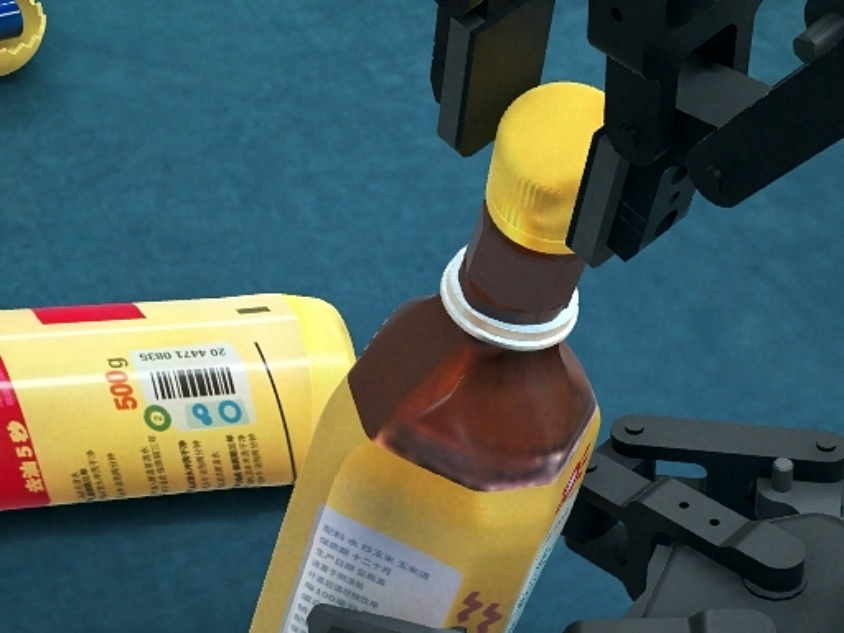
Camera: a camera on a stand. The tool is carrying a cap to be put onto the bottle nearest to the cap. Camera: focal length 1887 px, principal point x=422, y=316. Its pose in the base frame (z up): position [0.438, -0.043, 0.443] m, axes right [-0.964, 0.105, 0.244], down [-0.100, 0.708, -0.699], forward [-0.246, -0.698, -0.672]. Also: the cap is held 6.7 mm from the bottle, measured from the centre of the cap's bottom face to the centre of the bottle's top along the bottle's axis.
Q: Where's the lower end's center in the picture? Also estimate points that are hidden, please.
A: x=553, y=196

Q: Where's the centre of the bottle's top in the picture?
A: x=537, y=225

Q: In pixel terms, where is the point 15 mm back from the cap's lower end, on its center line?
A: x=564, y=148

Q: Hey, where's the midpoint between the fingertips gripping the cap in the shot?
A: x=552, y=158

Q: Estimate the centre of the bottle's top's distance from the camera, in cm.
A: 38.8 cm

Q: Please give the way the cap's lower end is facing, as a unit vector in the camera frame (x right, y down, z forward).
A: [-0.08, 0.57, 0.82]

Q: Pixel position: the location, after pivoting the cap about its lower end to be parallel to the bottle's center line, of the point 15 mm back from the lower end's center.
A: x=575, y=140

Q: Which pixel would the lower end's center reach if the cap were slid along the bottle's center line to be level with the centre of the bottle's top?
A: x=544, y=220

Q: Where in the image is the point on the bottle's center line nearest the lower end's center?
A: x=547, y=201

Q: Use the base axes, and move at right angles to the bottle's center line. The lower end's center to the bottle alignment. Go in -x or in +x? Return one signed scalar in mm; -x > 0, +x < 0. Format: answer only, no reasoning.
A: -1.7

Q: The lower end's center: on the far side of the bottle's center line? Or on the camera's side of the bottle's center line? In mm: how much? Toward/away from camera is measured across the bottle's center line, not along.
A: Far side, 2.3 mm

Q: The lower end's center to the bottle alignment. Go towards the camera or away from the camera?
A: Towards

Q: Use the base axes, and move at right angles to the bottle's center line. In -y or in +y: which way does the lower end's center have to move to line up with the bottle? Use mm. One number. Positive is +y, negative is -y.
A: 1.8

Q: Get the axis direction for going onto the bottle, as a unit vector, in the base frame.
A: [0.00, 0.00, -1.00]

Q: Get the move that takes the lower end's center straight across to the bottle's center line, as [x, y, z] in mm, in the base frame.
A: [1.7, 1.8, 0.0]

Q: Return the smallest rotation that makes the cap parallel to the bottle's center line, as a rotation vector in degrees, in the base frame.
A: [10, -11, 0]

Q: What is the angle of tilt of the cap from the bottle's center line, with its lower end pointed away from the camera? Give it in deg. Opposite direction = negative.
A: 14

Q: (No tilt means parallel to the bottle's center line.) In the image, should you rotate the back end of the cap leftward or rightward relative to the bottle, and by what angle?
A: Rightward, 6°

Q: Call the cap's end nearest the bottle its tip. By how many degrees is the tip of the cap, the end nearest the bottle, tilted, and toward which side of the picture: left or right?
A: 6° to the right
